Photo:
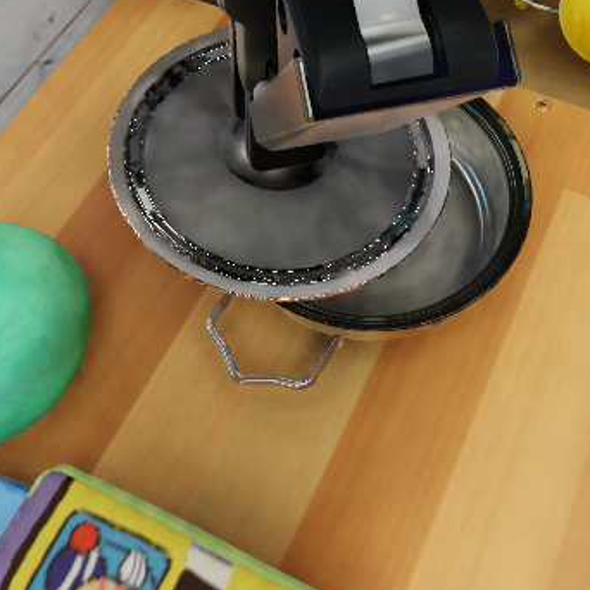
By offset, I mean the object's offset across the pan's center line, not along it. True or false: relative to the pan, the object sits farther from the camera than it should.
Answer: False
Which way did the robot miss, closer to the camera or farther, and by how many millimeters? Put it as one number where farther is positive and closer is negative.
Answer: -1 mm
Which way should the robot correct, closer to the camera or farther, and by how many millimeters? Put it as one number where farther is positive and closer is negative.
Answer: +1 mm
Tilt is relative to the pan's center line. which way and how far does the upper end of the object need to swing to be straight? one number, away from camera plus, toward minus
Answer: -3°
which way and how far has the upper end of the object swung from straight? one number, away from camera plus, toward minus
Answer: +3°
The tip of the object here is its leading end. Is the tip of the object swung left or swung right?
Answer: It's swung left.
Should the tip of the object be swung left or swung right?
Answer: It should be swung right.
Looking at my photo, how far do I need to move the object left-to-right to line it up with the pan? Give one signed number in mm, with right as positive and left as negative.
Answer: +26 mm
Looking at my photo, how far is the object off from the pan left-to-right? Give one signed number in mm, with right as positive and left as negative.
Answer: -26 mm
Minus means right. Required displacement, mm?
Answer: -26 mm
